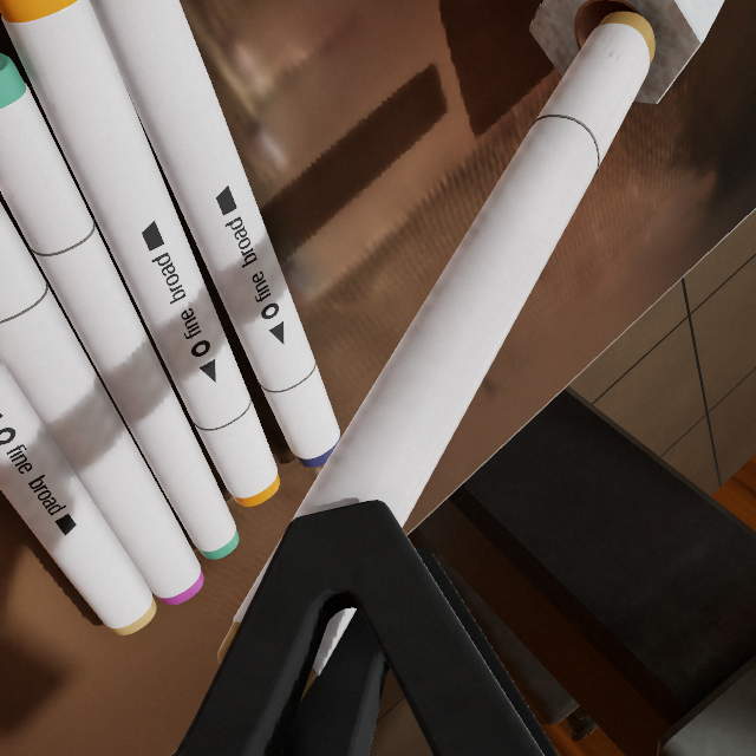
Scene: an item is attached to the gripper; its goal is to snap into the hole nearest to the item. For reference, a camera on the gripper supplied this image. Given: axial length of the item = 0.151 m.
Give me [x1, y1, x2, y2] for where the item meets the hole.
[496, 0, 756, 260]
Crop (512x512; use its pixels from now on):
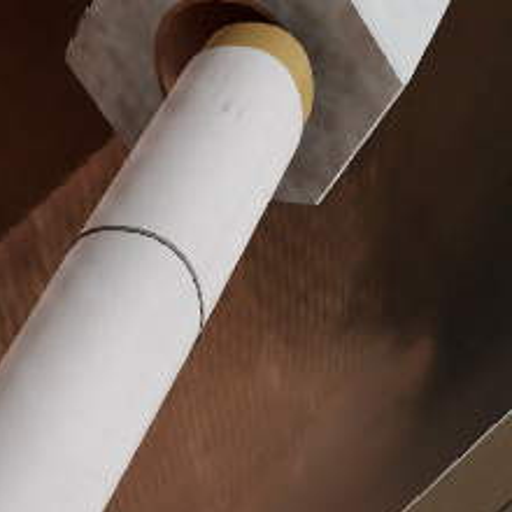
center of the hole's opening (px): [226, 71]
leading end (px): [258, 77]
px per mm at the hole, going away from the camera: 7.5
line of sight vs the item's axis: 39°
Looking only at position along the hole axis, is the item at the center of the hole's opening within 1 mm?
no
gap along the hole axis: 5.0 mm
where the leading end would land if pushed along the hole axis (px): [274, 50]
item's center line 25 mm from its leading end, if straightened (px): [174, 226]
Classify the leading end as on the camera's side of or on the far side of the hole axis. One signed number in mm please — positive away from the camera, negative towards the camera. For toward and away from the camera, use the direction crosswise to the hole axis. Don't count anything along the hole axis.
-5.5
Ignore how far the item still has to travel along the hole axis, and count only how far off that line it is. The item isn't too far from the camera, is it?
No, it isn't.
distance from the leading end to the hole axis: 6.5 mm
